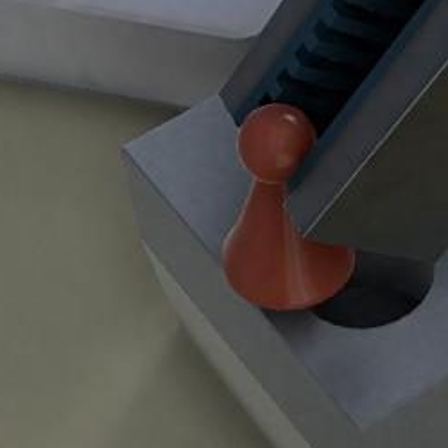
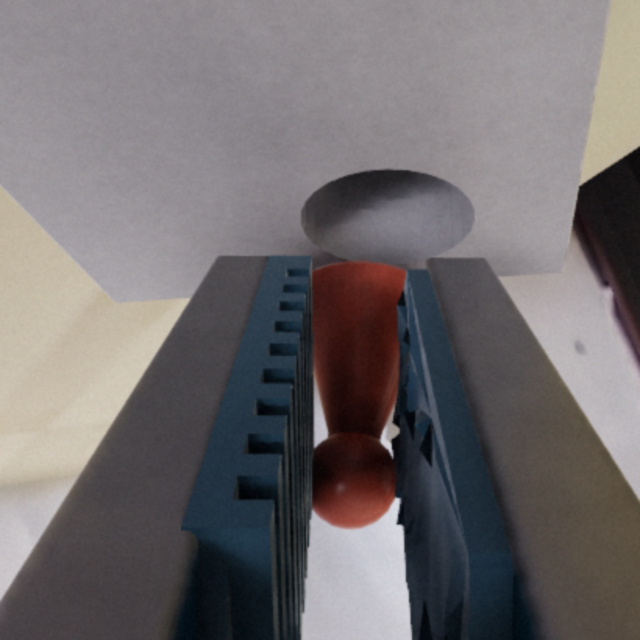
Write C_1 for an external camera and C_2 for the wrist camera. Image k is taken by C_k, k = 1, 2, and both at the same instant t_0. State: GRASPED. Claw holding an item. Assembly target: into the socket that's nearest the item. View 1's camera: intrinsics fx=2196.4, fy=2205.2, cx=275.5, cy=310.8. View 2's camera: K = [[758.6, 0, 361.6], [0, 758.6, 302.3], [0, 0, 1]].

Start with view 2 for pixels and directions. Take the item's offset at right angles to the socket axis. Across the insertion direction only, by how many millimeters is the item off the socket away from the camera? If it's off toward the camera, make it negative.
+9.1 mm
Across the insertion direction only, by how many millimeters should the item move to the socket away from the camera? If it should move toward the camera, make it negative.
-9.1 mm
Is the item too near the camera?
No
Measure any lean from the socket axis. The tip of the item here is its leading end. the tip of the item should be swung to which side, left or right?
left
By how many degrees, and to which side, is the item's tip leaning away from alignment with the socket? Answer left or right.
3.9 degrees, right
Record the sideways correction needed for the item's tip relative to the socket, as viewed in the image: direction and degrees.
Left, 3.9°
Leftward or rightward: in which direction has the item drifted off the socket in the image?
Leftward
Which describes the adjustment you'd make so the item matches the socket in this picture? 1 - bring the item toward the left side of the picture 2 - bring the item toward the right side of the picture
2
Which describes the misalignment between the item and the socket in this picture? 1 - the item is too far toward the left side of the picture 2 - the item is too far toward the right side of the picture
1
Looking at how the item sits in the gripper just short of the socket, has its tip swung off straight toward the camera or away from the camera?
Its tip has swung 3.2° away from the camera.
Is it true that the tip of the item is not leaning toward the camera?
Yes
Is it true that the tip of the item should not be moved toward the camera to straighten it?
No
